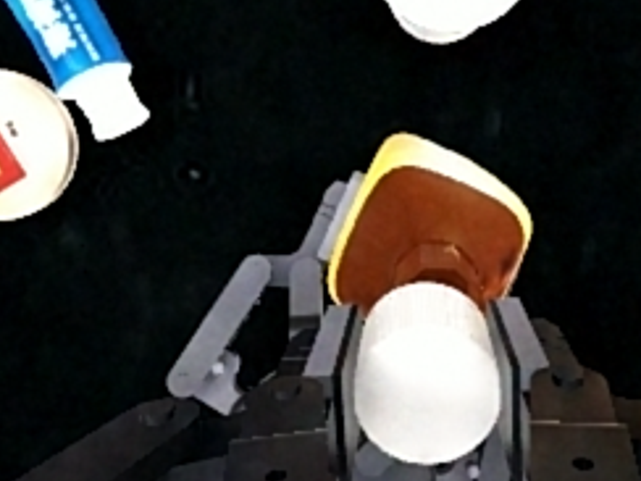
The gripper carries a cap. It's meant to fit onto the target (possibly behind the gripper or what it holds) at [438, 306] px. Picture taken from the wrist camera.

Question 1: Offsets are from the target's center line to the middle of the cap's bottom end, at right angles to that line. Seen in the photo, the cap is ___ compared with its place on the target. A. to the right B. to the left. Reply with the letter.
B

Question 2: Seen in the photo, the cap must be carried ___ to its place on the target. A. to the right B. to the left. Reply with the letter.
A

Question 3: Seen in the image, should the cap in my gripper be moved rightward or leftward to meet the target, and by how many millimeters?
Rightward, 4.2 mm

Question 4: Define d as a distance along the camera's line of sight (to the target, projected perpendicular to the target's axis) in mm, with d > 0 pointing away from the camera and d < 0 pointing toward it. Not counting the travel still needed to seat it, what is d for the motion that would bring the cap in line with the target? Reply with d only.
-3.7

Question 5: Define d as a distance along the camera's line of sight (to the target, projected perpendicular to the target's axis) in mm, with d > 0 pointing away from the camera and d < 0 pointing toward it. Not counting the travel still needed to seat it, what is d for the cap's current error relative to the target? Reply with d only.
3.7

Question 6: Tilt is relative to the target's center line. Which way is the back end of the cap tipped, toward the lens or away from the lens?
Away from the lens

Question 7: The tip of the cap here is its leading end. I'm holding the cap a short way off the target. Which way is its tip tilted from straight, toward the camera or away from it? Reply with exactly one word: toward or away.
toward

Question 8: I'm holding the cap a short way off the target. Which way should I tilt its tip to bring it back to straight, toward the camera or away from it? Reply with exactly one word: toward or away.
away
